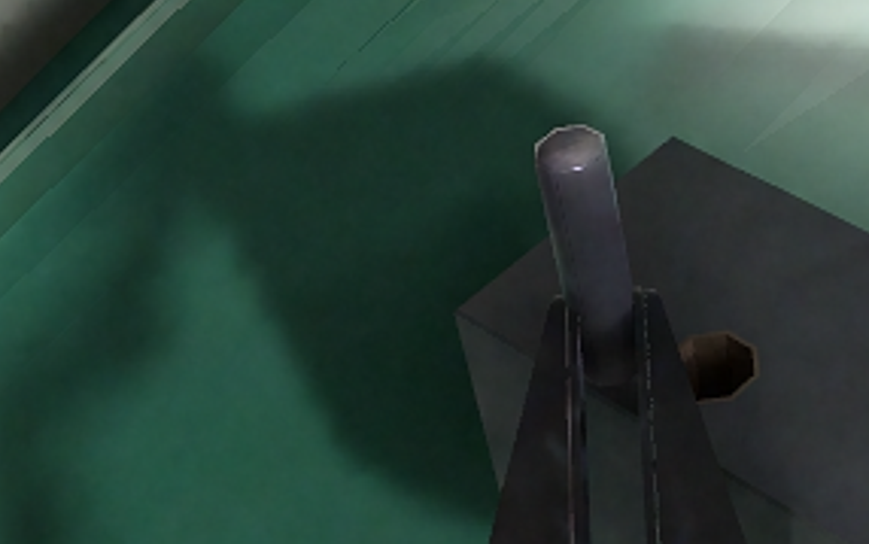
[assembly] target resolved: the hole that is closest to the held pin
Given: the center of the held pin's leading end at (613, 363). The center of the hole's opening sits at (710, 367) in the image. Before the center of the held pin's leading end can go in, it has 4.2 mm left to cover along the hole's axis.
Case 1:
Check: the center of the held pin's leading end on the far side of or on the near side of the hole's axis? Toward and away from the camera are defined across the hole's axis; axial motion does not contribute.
near side

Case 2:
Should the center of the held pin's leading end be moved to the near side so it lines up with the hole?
no

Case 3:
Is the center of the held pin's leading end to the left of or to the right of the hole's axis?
left

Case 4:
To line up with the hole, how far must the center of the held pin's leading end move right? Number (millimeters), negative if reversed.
7

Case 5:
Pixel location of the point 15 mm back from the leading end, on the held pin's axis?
(579, 203)

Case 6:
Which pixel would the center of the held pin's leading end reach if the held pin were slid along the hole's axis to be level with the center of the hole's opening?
(621, 405)
